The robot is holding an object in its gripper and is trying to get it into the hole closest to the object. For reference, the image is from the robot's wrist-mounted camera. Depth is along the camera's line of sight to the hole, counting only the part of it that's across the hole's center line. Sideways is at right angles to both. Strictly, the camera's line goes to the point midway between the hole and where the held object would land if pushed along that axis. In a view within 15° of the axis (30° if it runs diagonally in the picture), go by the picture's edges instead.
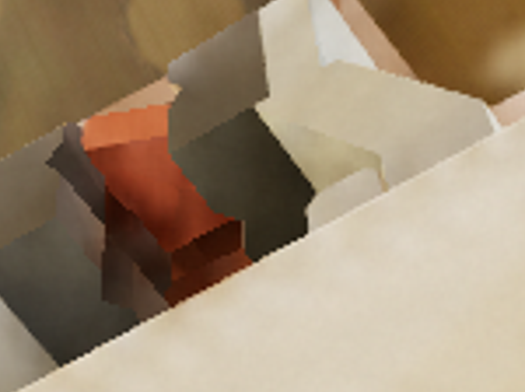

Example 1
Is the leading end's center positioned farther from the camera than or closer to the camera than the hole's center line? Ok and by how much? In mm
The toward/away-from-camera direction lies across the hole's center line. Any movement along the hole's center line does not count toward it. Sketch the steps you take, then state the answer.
Leading end at (219, 212), hole at (221, 228)
Gap along the axis ≈ 3.2 mm
Pushed straight in, it lands at (239, 236)
Its miss has a component of 17.7 px closer to the camera
Scale that way ≈ 5.43 px/mm
Offset = 17.7 / 5.43 = 3.3 mm
Final answer: closer, 3.3 mm
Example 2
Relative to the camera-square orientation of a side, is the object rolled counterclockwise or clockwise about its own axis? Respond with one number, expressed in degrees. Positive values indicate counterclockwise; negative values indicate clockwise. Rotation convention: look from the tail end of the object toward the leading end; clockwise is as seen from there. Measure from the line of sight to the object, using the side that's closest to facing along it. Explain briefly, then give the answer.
Across its leading end, its midline runs from (165, 241) to (274, 183)
Square to the camera, that would run from (169, 259) to (268, 166)
So it's rolled about 28° clockwise
Final answer: -28
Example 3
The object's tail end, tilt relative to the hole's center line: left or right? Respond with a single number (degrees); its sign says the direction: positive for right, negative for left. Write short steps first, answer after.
Leading end at (219, 212)
10 mm back along its center line: (154, 140)
If it were straight, that would be at (155, 138)
The difference has a component of 2.4 px left
At about 11.2 px/mm, that's 2.4 / 11.2 = 0.2 mm
Its tail end leans asin(0.2 / 10) = 1° that way, so its leading end points right
Final answer: -1
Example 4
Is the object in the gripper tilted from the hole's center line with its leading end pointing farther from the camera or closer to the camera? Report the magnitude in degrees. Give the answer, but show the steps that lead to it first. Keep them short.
Leading end at (219, 212)
10 mm back along its center line: (154, 140)
If it were straight, that would be at (155, 138)
The difference has a component of 1.4 px closer to the camera
At about 4.88 px/mm, that's 1.4 / 4.88 = 0.3 mm
Its tail end leans asin(0.3 / 10) = 2° that way, so its leading end points farther from the camera
Final answer: farther, 2°
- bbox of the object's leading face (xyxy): [165, 171, 274, 257]
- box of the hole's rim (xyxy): [153, 175, 290, 283]
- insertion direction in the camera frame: [0.59, 0.74, 0.32]
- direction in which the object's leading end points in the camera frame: [0.60, 0.72, 0.35]
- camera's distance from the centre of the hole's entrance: 15.8 cm
